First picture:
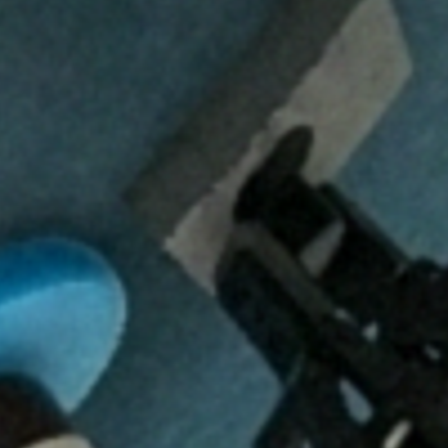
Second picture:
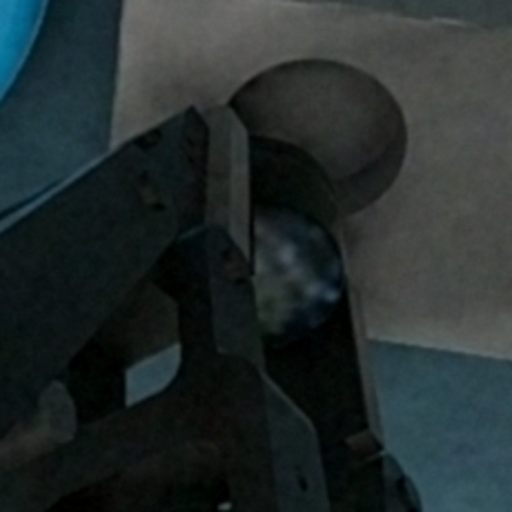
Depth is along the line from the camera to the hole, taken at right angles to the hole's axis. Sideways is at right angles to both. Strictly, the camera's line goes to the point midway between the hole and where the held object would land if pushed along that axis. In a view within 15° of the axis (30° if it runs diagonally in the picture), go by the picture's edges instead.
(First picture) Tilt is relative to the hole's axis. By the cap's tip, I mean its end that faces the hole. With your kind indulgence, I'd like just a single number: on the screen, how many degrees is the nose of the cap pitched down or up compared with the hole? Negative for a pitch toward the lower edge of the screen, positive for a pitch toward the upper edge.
-2°

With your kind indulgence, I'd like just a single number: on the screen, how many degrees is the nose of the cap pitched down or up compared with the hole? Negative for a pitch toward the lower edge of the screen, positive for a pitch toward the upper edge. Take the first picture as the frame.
-2°

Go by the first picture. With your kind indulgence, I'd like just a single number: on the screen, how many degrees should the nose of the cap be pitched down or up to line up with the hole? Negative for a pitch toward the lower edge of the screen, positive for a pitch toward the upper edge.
+2°

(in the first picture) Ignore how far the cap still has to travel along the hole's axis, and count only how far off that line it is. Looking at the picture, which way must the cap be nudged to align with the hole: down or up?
Up

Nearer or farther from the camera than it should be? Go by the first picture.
farther
